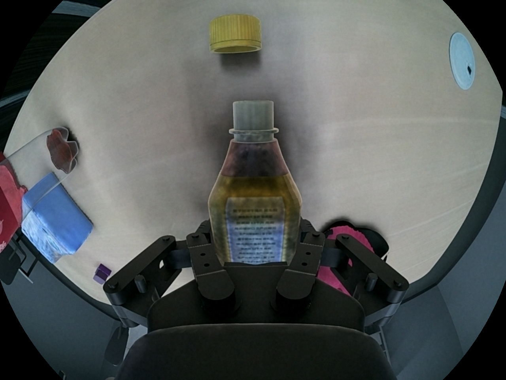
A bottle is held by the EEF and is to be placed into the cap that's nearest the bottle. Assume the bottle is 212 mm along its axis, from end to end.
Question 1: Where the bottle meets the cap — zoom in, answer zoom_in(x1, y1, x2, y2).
zoom_in(110, 0, 380, 270)
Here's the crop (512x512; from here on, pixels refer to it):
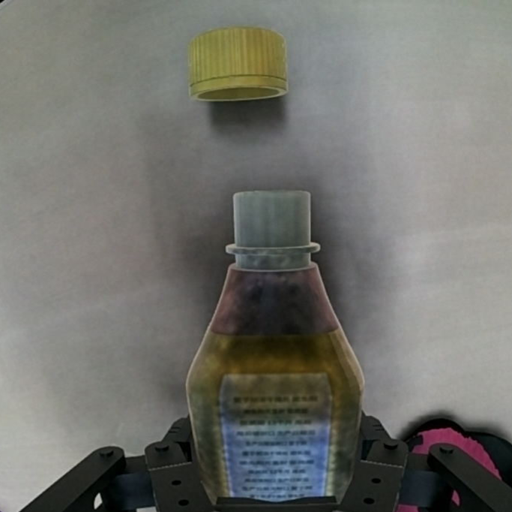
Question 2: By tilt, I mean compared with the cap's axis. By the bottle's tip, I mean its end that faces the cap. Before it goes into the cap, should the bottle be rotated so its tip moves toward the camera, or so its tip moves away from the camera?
It should be rotated so its tip moves toward the camera.
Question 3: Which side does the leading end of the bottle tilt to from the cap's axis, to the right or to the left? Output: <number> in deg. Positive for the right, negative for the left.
+1
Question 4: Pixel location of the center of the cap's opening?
(238, 93)
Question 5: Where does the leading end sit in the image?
(271, 192)
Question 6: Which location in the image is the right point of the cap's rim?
(280, 92)
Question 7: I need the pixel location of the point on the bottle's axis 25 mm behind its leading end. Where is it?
(273, 264)
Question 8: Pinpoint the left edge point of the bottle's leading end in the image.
(233, 193)
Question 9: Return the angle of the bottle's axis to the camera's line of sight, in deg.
87°
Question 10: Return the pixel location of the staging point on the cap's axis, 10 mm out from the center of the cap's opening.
(239, 123)
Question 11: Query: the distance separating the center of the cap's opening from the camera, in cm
12.0 cm
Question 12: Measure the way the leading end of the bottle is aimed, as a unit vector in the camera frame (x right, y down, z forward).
[-0.02, -0.91, -0.41]
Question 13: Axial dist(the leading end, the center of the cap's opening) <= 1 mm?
no
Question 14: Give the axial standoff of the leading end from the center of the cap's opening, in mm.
34.2 mm
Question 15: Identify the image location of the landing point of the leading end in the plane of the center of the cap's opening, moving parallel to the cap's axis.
(268, 93)
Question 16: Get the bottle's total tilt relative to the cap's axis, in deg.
11°
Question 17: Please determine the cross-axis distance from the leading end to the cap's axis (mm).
9.7 mm
